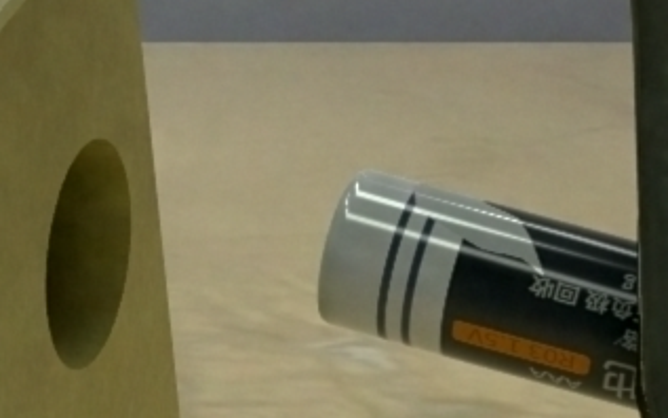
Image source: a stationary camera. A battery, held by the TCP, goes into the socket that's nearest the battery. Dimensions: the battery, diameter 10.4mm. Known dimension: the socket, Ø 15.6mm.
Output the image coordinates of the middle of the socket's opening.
(89, 254)
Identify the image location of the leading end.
(339, 244)
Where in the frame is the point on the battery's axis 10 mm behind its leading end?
(484, 284)
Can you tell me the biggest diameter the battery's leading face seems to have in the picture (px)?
160
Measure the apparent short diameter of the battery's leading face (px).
36
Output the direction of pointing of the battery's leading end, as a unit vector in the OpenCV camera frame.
[-0.95, -0.27, 0.16]
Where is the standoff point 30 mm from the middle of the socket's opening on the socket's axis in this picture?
(524, 310)
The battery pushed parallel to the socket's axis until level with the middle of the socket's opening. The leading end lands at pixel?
(90, 213)
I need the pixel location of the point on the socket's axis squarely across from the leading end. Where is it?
(337, 286)
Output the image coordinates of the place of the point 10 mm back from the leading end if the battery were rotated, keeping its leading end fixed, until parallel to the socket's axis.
(487, 262)
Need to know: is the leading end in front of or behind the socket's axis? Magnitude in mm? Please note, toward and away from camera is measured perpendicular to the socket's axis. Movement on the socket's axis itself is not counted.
1 mm in front
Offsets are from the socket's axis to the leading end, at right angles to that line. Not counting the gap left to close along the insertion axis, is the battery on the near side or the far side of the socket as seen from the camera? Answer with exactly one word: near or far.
near
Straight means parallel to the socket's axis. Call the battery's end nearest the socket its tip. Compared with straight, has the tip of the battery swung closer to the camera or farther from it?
closer
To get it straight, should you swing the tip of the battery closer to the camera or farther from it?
farther
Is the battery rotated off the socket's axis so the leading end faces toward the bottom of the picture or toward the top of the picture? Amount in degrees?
8 deg up
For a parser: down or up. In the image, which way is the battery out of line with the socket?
up
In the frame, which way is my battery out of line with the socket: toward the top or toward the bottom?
top
